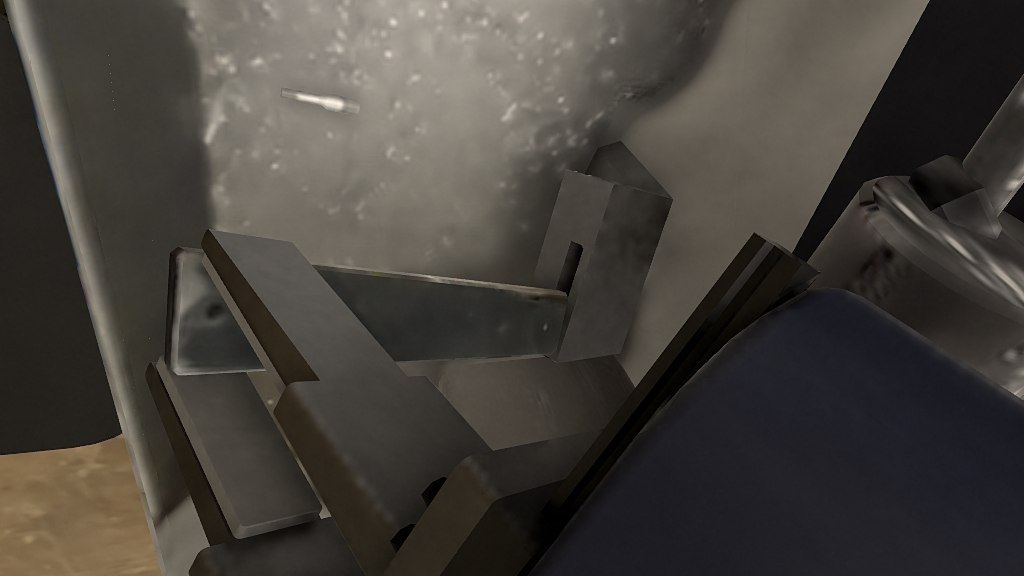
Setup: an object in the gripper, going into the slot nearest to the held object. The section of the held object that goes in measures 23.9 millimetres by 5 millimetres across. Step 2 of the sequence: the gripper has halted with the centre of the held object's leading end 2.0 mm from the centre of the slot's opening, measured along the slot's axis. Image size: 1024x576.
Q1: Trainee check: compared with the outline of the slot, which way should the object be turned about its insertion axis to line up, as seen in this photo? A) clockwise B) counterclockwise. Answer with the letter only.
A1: A

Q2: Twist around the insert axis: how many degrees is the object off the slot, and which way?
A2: 8°, counterclockwise

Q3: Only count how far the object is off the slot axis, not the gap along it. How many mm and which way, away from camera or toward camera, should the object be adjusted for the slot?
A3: 2.7 mm toward the camera.

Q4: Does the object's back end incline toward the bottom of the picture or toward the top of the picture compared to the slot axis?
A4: Up

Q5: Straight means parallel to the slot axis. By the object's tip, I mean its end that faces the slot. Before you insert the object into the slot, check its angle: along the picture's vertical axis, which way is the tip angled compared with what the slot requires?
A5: Down

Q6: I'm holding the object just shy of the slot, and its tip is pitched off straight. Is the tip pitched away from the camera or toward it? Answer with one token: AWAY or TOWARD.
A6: TOWARD

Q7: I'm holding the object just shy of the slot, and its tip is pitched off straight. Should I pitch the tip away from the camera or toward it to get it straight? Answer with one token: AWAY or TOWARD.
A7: AWAY

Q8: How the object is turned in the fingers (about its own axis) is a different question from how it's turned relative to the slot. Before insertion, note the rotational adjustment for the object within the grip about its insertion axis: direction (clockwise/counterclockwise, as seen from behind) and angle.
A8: Clockwise, 24°

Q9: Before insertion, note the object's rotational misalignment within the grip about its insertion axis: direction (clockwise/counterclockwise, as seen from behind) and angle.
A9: Counterclockwise, 24°

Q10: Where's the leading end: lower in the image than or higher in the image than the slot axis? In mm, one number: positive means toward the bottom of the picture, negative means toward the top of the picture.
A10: 16.7

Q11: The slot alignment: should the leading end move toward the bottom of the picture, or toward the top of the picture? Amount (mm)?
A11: 16.7 mm up

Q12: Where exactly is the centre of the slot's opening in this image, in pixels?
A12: (567, 275)

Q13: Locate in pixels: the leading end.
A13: (559, 322)

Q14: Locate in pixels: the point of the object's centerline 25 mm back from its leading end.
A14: (511, 321)

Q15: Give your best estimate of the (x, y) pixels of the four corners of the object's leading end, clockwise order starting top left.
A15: (560, 290), (570, 293), (558, 353), (547, 349)

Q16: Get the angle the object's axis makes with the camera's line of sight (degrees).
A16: 39

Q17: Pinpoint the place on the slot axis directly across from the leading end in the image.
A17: (564, 275)

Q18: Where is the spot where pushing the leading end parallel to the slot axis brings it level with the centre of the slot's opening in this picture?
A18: (562, 322)
